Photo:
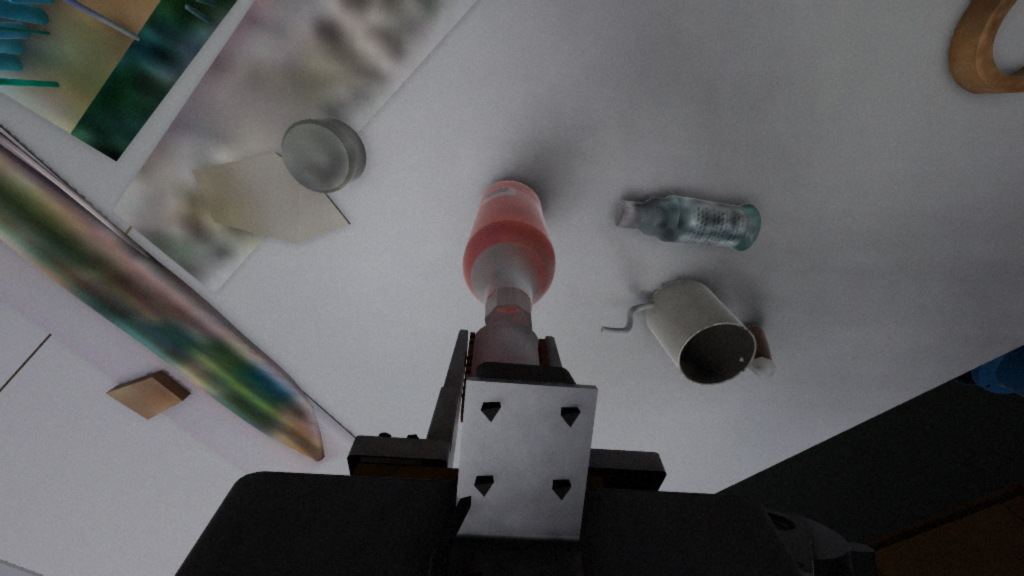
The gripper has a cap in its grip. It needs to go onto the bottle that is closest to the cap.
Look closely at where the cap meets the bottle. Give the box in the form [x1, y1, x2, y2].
[440, 270, 560, 390]
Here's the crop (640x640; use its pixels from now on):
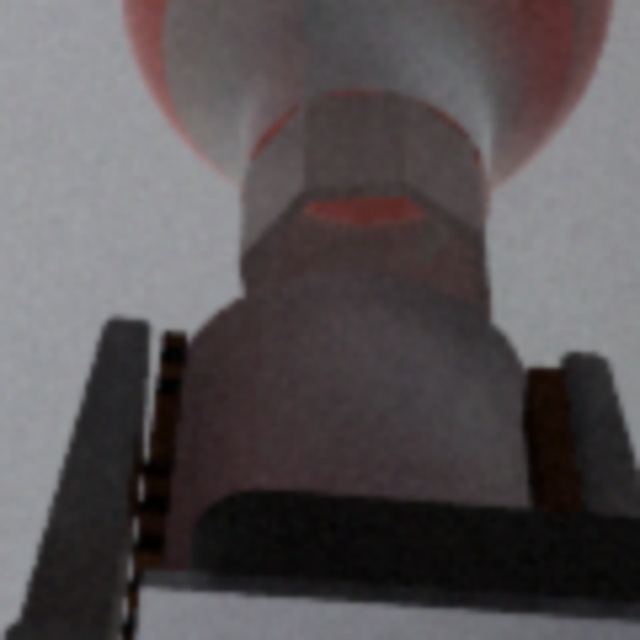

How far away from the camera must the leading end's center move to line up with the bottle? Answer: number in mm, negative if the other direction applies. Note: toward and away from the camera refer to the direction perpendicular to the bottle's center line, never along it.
-2.8

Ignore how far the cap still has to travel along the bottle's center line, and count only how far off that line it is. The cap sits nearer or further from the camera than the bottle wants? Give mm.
Further, 2.8 mm.

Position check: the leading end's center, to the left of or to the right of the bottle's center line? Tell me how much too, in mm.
left, 1.5 mm

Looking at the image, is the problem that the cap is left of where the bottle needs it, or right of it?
It's left of it.

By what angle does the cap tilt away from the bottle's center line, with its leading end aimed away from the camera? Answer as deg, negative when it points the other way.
-8

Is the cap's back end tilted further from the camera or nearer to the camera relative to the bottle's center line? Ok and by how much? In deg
further, 8°
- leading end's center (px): x=349, y=413
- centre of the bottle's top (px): x=366, y=291
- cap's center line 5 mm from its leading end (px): x=349, y=454
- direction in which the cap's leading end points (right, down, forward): [-0.01, -0.56, 0.83]
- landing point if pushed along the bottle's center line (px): x=350, y=317
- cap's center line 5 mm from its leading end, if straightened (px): x=349, y=448
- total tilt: 8°
